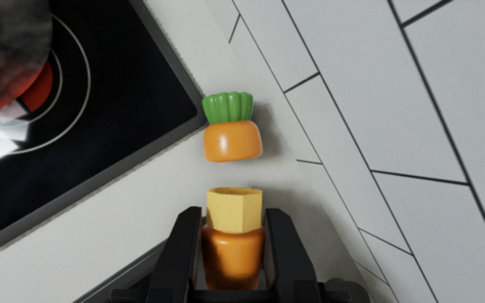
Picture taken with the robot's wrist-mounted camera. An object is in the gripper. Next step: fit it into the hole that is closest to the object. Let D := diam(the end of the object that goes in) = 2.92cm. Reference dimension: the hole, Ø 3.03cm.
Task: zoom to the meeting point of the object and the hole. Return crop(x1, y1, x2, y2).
crop(80, 83, 300, 303)
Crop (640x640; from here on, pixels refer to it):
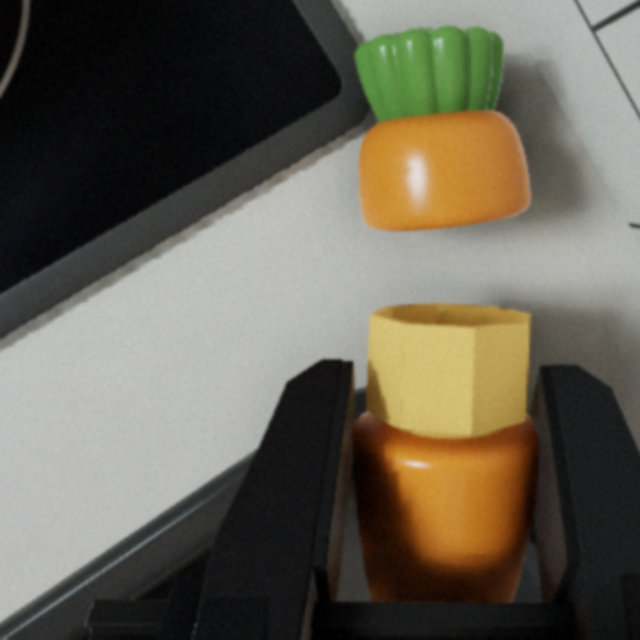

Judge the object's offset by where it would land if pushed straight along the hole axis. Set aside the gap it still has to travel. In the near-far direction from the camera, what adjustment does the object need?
Move it farther from the camera.

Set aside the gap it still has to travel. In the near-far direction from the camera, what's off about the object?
It's too near the camera.

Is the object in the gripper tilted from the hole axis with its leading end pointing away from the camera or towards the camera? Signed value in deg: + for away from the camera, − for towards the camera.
5

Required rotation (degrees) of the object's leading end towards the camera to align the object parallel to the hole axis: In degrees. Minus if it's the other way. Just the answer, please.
5

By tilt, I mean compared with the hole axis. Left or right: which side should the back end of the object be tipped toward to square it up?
Right

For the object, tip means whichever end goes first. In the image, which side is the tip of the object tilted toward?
Right

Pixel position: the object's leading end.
(452, 313)

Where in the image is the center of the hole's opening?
(448, 219)

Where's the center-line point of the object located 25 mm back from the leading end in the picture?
(447, 445)

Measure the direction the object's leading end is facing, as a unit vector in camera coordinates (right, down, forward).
[0.04, -1.00, 0.03]

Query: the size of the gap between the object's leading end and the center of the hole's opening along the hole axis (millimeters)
16

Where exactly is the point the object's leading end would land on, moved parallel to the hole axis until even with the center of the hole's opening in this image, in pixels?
(443, 229)
